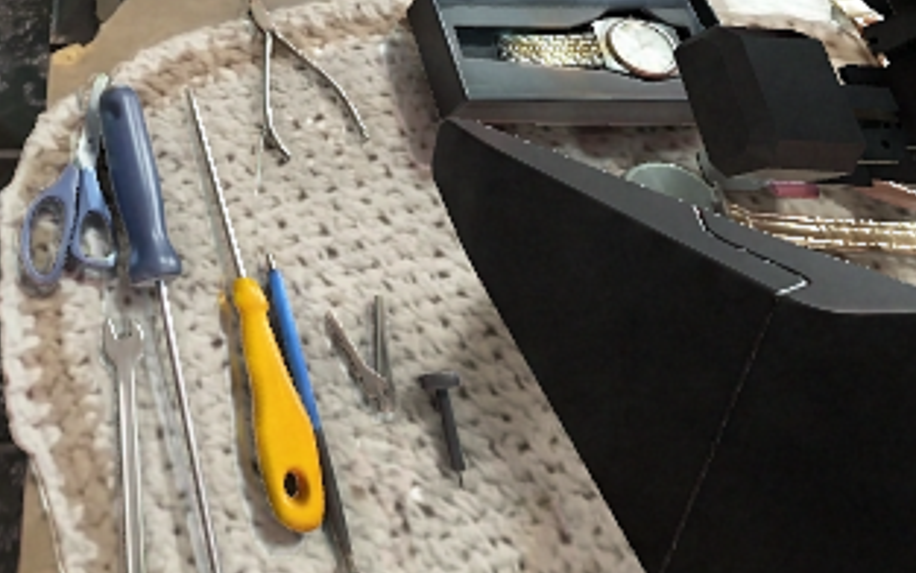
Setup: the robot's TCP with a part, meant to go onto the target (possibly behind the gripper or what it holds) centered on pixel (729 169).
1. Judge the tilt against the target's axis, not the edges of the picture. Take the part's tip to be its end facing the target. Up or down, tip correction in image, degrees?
Up 23°
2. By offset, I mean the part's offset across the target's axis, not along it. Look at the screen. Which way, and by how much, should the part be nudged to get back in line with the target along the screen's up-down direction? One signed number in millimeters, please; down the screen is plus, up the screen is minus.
-6.4 mm
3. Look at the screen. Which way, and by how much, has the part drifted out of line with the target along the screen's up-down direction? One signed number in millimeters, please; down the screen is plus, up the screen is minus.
+6.4 mm
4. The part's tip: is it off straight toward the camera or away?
Toward, by 13°.
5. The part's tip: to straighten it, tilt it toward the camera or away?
Away, by 13°.
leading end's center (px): x=767, y=170
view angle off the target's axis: 44°
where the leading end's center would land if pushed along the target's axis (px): x=744, y=178
